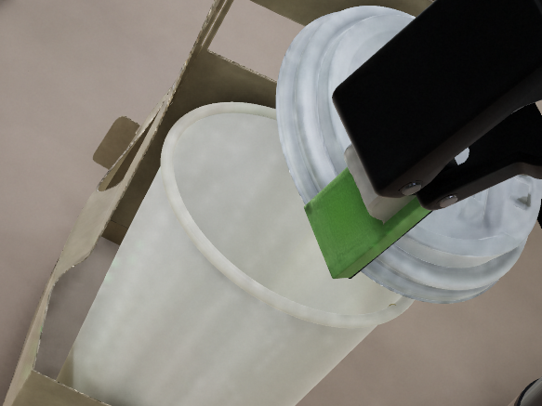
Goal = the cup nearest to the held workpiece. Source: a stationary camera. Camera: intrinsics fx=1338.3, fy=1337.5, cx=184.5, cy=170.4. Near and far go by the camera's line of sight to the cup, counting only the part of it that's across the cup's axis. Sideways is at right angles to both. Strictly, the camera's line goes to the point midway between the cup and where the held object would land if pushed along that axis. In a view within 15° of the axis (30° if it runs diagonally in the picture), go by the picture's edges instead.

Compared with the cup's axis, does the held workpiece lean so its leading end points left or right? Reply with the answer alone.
Left
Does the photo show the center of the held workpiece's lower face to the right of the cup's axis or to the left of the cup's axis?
Right
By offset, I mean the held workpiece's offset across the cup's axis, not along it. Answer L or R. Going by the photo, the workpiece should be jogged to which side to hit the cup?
L
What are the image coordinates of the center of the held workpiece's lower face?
[402, 153]
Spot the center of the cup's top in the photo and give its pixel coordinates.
[299, 203]
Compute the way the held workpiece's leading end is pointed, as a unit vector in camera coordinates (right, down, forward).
[-0.55, 0.39, 0.74]
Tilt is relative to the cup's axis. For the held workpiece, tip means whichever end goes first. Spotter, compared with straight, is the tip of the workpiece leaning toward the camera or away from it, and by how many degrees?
Away from the camera, 10°
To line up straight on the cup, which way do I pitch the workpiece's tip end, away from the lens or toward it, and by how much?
Toward the lens, 10°
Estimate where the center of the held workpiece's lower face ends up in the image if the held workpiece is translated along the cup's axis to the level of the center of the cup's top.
[345, 227]
